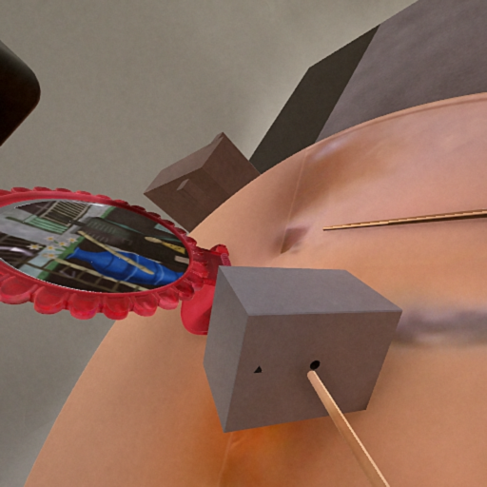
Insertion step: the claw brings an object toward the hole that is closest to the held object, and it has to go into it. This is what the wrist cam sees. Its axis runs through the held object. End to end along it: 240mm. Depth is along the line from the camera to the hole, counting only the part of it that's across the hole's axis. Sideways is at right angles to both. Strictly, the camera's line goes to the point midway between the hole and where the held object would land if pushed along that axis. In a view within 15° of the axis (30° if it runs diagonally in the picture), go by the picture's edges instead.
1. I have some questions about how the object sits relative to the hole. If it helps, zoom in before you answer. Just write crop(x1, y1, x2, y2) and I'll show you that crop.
crop(270, 330, 370, 430)
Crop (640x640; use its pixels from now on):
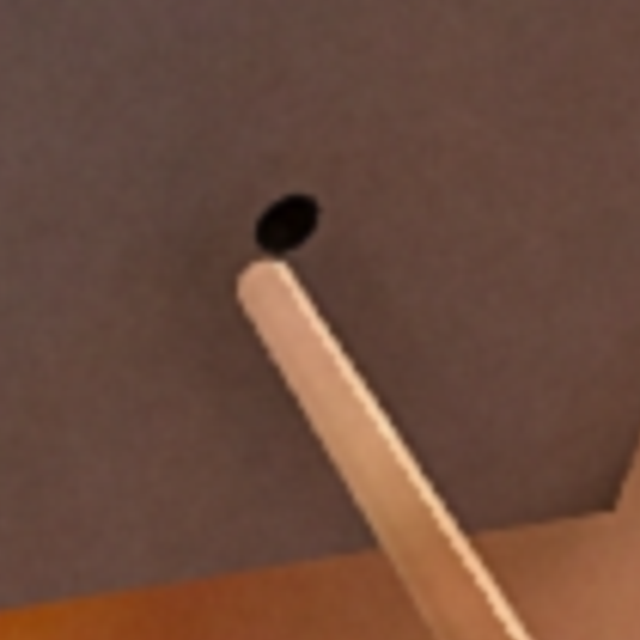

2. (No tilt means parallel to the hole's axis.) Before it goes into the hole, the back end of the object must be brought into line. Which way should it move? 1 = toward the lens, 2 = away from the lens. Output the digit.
2

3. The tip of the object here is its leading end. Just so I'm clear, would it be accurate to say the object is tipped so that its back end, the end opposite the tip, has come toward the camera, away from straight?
Yes

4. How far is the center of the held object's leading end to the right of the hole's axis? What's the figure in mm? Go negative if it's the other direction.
-3.8

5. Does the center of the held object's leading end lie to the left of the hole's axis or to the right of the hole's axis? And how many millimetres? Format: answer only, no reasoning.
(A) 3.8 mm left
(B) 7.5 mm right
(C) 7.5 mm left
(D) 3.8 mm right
A

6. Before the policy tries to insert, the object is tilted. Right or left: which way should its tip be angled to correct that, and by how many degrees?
Left, 2 degrees

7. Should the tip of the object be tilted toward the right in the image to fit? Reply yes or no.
no

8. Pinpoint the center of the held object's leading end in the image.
[264, 286]

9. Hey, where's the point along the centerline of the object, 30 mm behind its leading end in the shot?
[477, 631]

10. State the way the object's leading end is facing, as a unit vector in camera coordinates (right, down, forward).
[-0.17, -0.21, 0.96]

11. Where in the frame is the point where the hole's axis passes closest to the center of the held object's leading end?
[321, 268]

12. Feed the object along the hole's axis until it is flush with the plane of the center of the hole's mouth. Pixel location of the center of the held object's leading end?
[232, 241]
